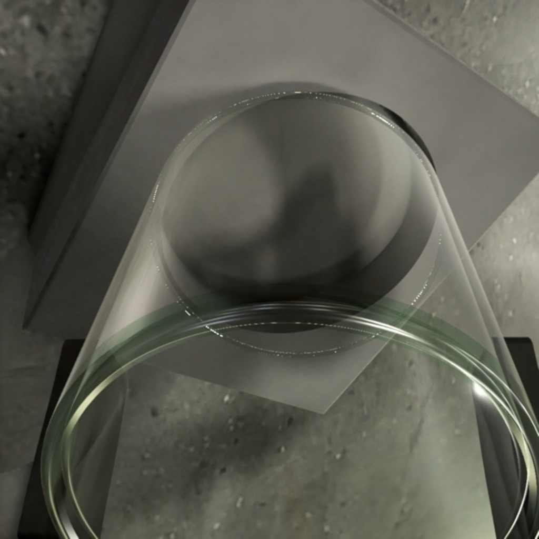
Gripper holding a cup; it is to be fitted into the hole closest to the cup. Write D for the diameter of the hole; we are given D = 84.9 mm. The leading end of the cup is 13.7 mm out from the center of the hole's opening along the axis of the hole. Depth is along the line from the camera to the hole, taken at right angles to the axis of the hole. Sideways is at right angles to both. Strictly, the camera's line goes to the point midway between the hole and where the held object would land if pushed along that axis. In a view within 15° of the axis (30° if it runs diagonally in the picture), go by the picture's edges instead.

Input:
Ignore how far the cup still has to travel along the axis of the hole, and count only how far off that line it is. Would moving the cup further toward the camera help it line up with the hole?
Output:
No
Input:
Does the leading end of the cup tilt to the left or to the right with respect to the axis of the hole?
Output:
Right
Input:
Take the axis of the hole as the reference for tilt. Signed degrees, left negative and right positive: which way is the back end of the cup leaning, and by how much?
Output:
-10°
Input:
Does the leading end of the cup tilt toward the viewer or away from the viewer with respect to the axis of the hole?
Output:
Away
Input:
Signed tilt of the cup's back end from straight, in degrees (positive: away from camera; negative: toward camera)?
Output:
-12°
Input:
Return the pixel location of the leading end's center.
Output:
[296, 238]
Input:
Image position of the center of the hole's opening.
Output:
[303, 228]
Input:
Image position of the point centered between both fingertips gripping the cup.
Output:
[294, 317]
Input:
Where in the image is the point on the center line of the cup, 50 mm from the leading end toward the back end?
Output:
[293, 350]
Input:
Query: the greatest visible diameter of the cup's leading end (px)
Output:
296 px
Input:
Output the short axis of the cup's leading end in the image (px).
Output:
263 px
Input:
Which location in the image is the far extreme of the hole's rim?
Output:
[341, 321]
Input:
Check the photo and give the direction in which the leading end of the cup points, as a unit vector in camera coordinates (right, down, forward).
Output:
[0.05, -0.50, 0.86]
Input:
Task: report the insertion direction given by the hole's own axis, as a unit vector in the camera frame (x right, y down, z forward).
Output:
[-0.19, -0.60, 0.78]
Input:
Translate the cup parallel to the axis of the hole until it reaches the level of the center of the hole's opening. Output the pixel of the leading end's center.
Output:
[285, 212]
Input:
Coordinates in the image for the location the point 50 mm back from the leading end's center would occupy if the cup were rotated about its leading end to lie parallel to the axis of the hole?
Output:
[348, 369]
